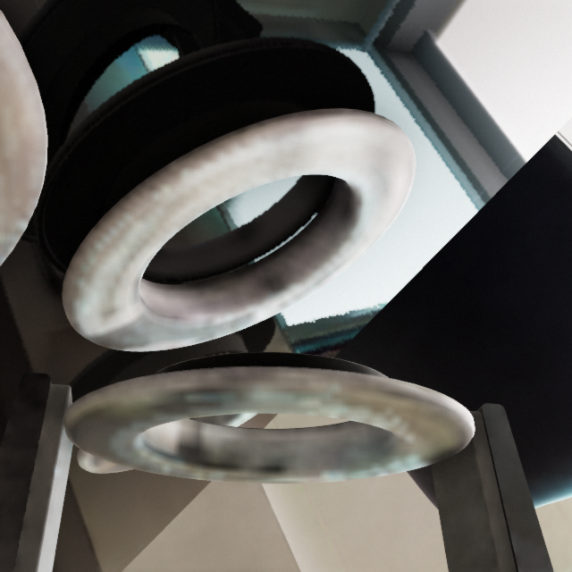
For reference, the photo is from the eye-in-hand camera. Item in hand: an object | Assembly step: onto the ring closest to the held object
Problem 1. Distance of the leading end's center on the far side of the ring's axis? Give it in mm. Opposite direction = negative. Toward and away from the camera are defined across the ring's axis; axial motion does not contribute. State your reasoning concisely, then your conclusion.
Leading end at (270, 397), ring at (256, 260)
Gap along the axis ≈ 21.6 mm
Pushed straight on, it lands at (219, 293)
Its miss has a component of 13.2 px to the far side
Scale that way ≈ 2.31 px/mm
Offset = 13.2 / 2.31 = 5.7 mm
Final answer: 5.7
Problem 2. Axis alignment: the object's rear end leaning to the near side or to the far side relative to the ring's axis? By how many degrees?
Near side, 6°
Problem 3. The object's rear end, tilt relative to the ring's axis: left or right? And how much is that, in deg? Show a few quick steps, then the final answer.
Leading end at (270, 397)
10 mm back along its center line: (269, 456)
If it were straight, that would be at (296, 450)
The difference has a component of 26.4 px left
At about 6.1 px/mm, that's 26.4 / 6.1 = 4.3 mm
Its rear end leans asin(4.3 / 10) = 25° that way, so its leading end points right
Final answer: Left, 25°
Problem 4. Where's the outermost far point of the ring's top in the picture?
(279, 317)
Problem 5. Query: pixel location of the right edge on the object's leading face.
(399, 391)
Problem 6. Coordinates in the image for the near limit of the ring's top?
(216, 164)
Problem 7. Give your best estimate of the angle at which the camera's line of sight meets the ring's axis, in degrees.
65°
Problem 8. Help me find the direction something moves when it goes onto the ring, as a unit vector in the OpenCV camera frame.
[-0.44, -0.82, 0.37]
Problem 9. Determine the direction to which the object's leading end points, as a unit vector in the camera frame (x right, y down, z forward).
[0.01, -0.89, 0.45]
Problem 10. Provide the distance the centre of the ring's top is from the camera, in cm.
11.7 cm
